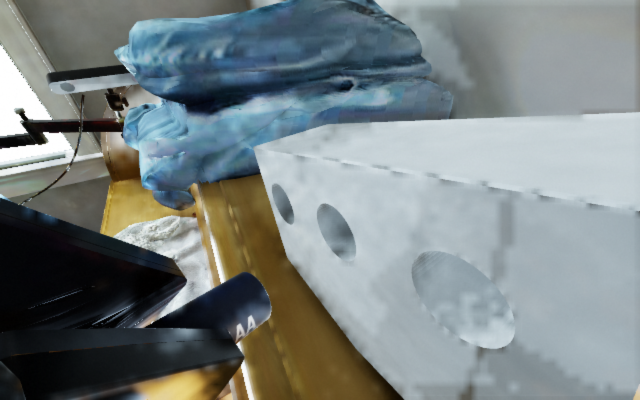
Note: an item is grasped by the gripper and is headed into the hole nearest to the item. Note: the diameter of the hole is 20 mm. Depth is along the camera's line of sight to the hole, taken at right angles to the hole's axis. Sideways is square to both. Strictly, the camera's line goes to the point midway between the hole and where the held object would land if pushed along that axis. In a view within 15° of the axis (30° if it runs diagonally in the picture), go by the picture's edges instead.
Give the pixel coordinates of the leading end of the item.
[255, 294]
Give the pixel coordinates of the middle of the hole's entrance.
[334, 232]
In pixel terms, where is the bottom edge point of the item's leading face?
[268, 318]
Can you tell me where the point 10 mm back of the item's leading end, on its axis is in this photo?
[221, 317]
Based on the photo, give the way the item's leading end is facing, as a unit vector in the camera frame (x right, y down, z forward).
[0.62, -0.27, 0.73]
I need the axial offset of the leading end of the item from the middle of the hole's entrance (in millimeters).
29.0 mm
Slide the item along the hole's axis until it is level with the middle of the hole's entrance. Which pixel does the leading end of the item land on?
[339, 246]
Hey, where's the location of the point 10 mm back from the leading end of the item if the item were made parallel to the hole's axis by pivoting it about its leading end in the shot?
[218, 315]
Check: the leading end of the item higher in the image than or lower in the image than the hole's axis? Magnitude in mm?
Lower, 4.3 mm
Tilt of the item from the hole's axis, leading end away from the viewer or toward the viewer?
Away
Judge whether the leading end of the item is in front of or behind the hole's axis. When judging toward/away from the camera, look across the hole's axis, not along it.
Behind
